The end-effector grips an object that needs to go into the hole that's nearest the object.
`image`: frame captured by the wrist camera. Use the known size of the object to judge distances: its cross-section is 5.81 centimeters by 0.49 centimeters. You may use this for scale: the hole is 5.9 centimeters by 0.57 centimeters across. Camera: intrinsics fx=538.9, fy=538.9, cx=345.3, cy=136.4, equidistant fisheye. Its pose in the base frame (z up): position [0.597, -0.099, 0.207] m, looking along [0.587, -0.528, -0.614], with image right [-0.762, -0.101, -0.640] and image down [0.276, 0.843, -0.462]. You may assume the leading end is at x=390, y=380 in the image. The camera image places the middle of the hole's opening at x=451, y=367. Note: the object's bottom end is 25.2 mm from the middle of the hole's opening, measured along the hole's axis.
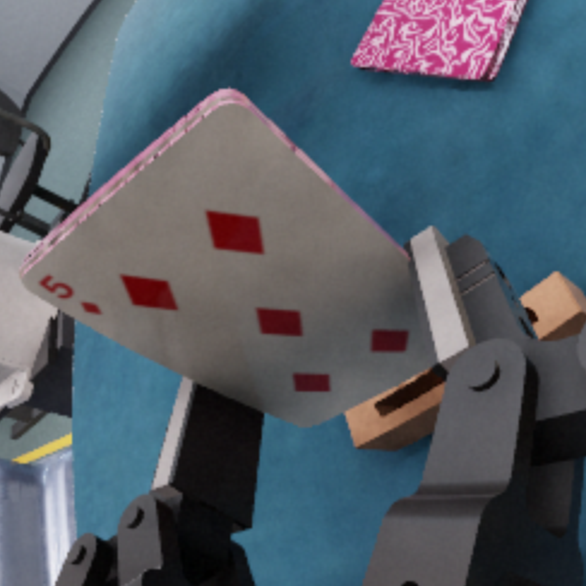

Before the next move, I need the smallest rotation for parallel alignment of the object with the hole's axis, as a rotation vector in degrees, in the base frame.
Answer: [-9, 3, 0]
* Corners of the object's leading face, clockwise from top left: x=304, y=414, x=481, y=320, x=488, y=335, x=307, y=429
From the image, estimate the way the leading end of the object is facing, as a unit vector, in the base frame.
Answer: [0.05, 0.16, -0.99]
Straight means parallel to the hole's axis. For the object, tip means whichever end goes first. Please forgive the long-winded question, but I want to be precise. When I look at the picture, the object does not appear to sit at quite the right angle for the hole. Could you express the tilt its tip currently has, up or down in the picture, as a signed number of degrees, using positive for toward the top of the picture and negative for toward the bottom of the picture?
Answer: -10°
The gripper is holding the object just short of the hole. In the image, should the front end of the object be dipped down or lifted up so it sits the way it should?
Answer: up
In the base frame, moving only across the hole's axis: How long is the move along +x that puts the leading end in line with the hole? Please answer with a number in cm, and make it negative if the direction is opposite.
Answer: -0.3
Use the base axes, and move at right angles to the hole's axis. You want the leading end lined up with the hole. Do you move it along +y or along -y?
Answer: -y
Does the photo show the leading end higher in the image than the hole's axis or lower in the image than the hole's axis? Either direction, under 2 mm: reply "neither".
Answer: Lower
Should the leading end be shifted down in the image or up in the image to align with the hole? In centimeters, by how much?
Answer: 0.8 cm up
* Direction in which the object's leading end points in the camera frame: [0.57, 0.61, 0.55]
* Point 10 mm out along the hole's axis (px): x=433, y=362
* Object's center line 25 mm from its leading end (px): x=332, y=347
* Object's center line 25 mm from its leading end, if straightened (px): x=324, y=365
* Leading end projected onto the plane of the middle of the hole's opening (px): x=440, y=391
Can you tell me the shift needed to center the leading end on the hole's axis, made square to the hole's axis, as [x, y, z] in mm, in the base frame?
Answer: [-3.3, -7.1, 0.0]
